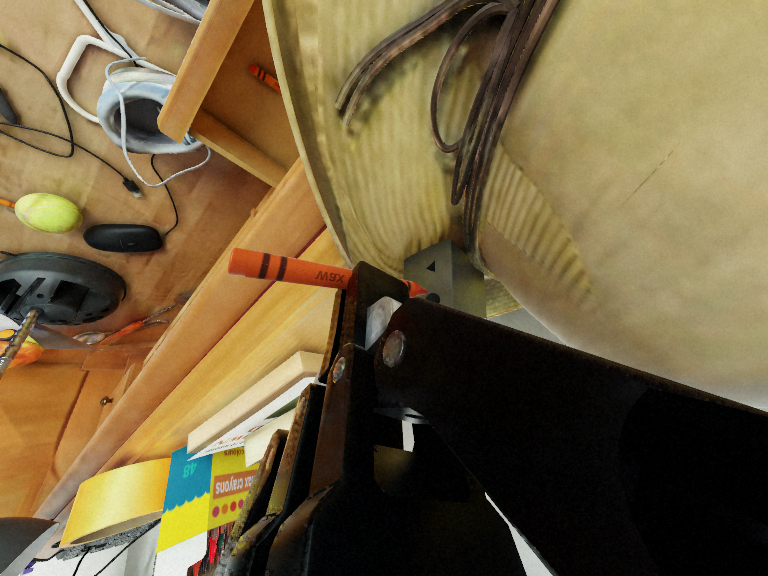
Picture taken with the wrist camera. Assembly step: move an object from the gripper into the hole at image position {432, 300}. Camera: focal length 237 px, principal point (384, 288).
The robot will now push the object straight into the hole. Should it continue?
Not yet. Swing the object's tail end 3.0 deg up in the image, pivoting on its leading end. Move the object 3.5 mm down in the image and 5.7 mm farther from the camera. Then slide it straight in.
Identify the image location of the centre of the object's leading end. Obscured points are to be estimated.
(425, 292)
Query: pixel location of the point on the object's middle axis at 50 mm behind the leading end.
(336, 277)
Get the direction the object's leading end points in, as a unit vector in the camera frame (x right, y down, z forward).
[0.74, 0.11, 0.67]
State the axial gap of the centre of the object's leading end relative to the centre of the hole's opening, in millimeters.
13.6 mm
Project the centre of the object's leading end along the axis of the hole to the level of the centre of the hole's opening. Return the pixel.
(442, 296)
